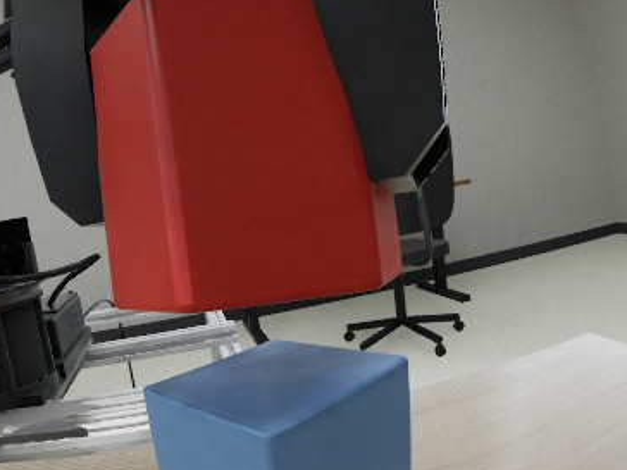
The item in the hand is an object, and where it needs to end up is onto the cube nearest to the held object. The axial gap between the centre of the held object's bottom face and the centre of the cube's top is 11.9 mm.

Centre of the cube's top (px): (272, 372)
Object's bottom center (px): (262, 293)
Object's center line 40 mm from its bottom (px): (226, 39)
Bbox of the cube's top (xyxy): [137, 334, 411, 436]
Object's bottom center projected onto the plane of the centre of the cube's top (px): (273, 368)
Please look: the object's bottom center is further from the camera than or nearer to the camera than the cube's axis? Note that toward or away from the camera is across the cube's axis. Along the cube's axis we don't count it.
Further
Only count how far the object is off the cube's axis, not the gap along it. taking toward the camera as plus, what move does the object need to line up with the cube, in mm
+2 mm
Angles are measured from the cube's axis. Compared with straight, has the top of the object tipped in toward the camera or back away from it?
It has tipped 6.5 degrees back away from the camera.
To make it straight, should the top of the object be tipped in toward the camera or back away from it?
It should be tipped 6.5 degrees in toward the camera.
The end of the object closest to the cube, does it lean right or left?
It leans left.
